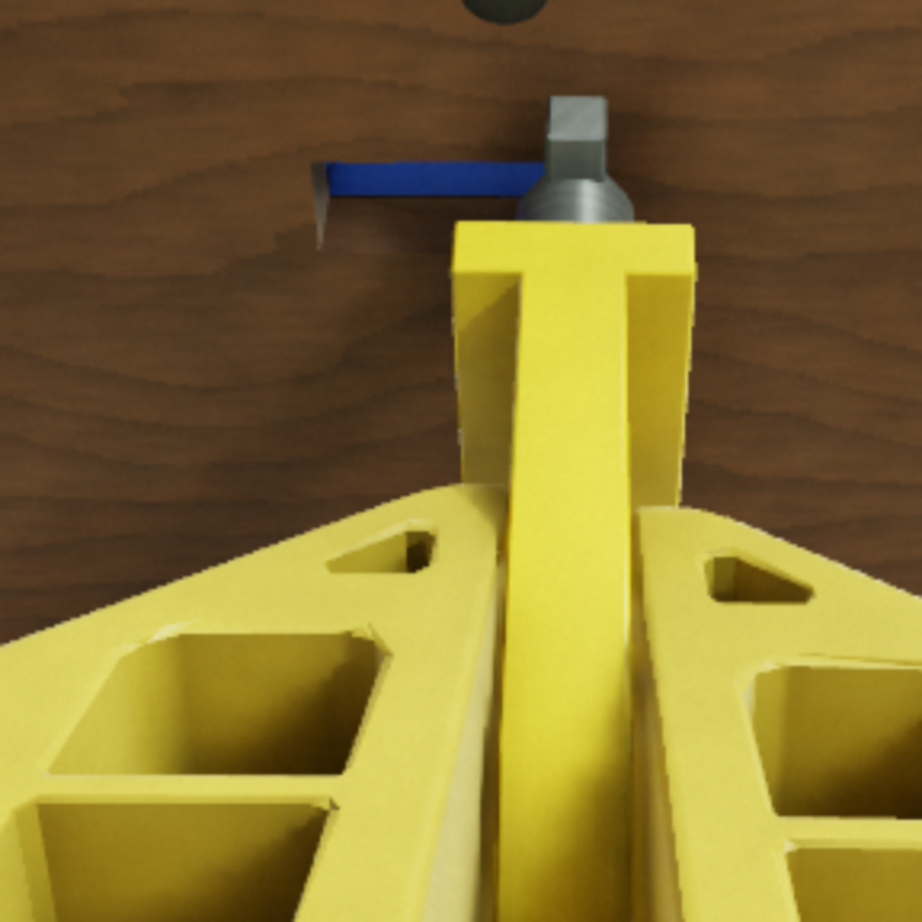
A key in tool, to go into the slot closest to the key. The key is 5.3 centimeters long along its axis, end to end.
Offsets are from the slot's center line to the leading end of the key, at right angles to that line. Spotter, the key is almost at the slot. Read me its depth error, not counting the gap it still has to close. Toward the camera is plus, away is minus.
+5.5 mm
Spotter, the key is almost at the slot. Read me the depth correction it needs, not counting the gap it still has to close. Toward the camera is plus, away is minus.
-5.5 mm
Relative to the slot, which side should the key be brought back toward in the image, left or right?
Left
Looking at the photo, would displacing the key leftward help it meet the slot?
Yes
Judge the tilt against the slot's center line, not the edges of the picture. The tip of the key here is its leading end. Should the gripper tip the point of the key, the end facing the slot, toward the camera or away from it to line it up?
Away from it
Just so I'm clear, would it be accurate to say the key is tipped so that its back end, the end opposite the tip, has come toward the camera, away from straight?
No
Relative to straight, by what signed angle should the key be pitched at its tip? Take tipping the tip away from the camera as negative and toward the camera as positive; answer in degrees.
-3.1°
